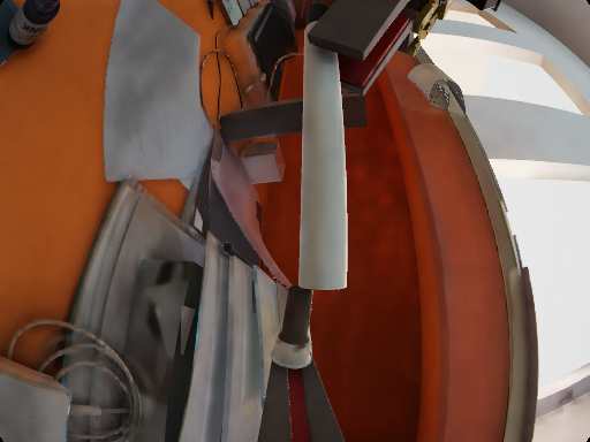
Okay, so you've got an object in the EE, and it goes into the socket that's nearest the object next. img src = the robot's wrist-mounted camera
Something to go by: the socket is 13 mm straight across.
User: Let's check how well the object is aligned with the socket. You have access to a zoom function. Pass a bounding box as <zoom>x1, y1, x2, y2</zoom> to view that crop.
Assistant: <zoom>250, 280, 380, 410</zoom>
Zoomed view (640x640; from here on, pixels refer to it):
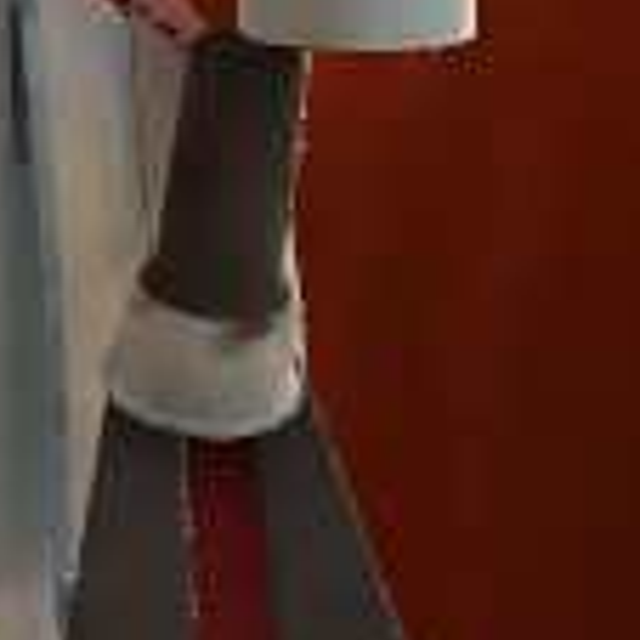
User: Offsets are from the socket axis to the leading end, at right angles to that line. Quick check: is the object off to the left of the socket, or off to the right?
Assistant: It's off to the left.
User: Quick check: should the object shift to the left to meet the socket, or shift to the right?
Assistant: It should shift to the right.
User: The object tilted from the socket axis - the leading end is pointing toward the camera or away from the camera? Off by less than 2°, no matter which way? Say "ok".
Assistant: Toward
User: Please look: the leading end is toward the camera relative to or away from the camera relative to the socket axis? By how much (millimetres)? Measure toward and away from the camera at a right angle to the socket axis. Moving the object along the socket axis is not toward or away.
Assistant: Unclear from this view: somewhere between 1.0 mm toward and 10.0 mm away. A closer look or another angle would help.
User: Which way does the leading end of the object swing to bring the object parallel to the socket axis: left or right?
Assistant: Left
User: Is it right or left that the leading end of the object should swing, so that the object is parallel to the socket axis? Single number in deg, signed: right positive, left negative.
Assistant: -7.0
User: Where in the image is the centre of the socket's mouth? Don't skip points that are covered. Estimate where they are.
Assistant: [356, 32]
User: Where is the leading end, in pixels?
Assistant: [250, 42]
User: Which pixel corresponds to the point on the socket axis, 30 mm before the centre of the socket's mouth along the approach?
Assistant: [343, 455]
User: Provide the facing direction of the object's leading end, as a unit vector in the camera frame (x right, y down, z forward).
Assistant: [0.13, -0.99, -0.01]
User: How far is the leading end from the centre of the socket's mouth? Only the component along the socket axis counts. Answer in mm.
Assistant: 1.3 mm
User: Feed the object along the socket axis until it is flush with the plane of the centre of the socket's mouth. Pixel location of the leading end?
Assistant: [250, 22]
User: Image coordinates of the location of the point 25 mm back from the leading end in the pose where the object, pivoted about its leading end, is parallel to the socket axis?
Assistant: [245, 380]
